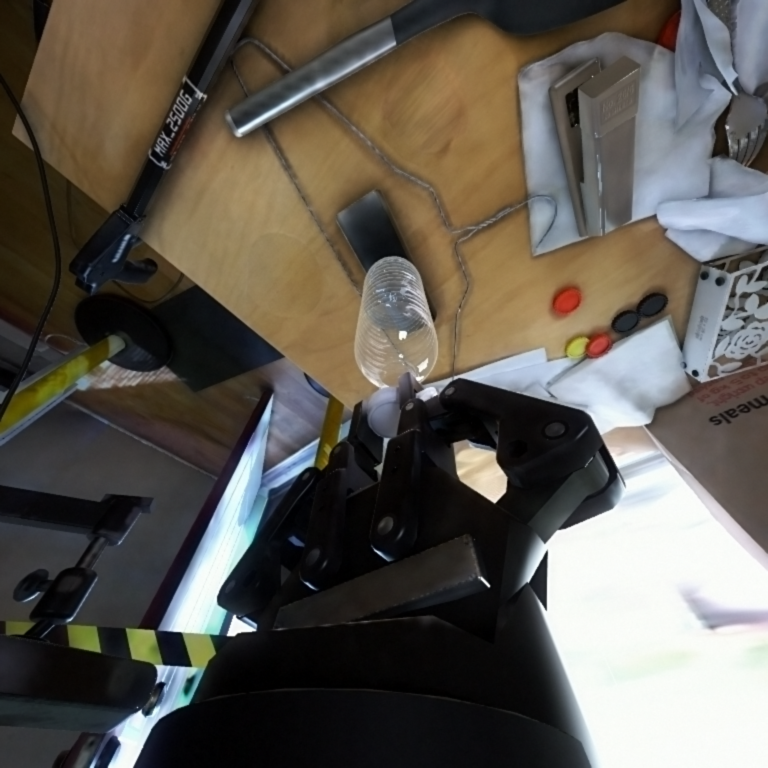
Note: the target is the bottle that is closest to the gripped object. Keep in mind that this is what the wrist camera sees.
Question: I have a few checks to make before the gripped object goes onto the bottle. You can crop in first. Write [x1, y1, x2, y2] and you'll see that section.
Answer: [330, 340, 440, 450]
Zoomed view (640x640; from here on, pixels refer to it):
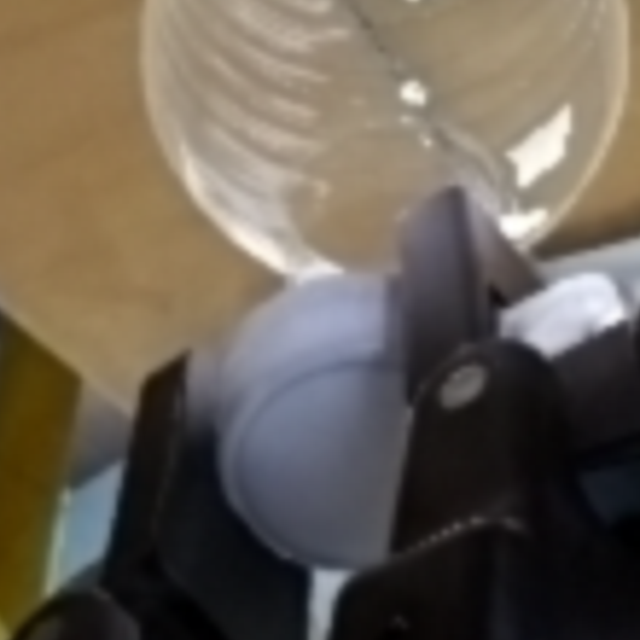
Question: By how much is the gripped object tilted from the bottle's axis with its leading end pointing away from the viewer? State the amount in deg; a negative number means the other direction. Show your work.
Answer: If it were straight, the gripped object would be seen about 42° from end-on
It's seen about 35° from end-on
Its tail end leans 42 - 35 = 7° toward the viewer, so its leading end points away from the viewer
=> 7
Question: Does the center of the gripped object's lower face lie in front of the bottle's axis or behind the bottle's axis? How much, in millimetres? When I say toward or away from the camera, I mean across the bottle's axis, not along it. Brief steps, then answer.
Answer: Leading end at [358, 394], bottle at [393, 227]
Gap along the axis ≈ 28.3 mm
Pushed straight on, it lands at [355, 223]
Its miss has a component of 5.3 px toward the viewer
Scale that way ≈ 7.26 px/mm
Offset = 5.3 / 7.26 = 0.7 mm
=> 0.7 mm in front
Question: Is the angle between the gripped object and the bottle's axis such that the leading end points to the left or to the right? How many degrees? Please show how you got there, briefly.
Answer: Leading end at [358, 394]
10 mm back along its center line: [362, 456]
If it were straight, that would be at [359, 466]
The difference has a component of 3.0 px to the right
At about 10.75 px/mm, that's 3.0 / 10.75 = 0.3 mm
Its tail end leans asin(0.3 / 10) = 2° that way, so its leading end points to the left
=> 2° left
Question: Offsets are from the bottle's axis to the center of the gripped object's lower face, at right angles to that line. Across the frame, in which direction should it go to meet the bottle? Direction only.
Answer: right
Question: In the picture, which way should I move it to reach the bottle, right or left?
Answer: right
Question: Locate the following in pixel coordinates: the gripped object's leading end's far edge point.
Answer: [363, 508]
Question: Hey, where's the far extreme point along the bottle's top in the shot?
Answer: [395, 324]
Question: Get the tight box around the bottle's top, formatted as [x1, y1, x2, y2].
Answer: [270, 124, 518, 322]
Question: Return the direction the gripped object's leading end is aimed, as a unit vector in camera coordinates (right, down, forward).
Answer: [-0.01, -0.50, 0.86]
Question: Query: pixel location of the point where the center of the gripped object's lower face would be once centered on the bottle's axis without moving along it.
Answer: [401, 398]
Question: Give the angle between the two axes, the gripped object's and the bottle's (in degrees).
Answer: 7
